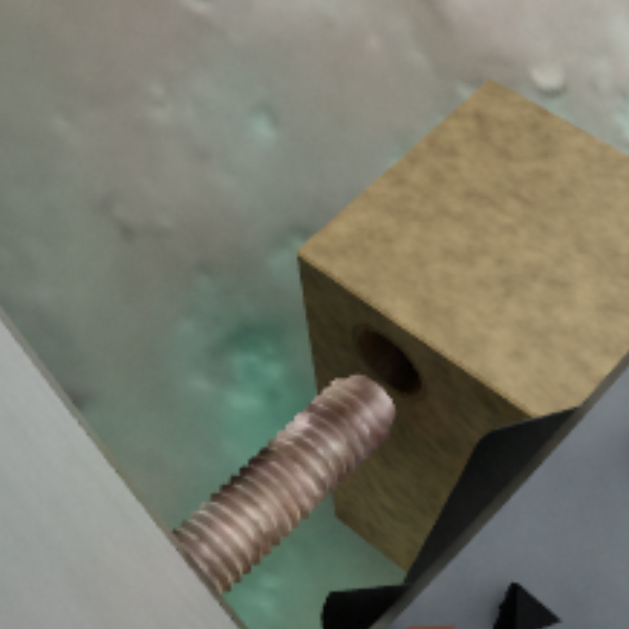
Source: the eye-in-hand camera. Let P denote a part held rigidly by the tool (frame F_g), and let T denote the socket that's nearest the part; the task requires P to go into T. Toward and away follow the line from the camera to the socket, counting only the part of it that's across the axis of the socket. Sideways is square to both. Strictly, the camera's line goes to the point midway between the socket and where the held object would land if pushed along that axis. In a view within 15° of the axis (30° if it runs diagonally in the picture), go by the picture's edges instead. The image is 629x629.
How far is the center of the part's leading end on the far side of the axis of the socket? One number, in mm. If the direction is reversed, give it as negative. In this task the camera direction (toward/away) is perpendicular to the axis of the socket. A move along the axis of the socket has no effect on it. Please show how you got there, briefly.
Leading end at x=372, y=397, socket at x=389, y=362
Gap along the axis ≈ 4.7 mm
Pushed straight in, it lands at x=393, y=376
Its miss has a component of 6.3 px to the far side
Scale that way ≈ 2.65 px/mm
Offset = 6.3 / 2.65 = 2.4 mm
Final answer: 2.4
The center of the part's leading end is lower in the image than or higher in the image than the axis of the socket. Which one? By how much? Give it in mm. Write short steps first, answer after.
Leading end at x=372, y=397, socket at x=389, y=362
Gap along the axis ≈ 4.7 mm
Pushed straight in, it lands at x=393, y=376
Its miss has a component of 13.5 px toward the bottom of the picture
Scale that way ≈ 6.72 px/mm
Offset = 13.5 / 6.72 = 2.0 mm
Final answer: Lower, 2.0 mm
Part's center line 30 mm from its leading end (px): x=231, y=532
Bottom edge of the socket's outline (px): x=418, y=393
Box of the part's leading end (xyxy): [347, 371, 398, 422]
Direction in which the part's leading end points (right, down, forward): [0.70, -0.57, 0.43]
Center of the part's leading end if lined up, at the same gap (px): x=367, y=383
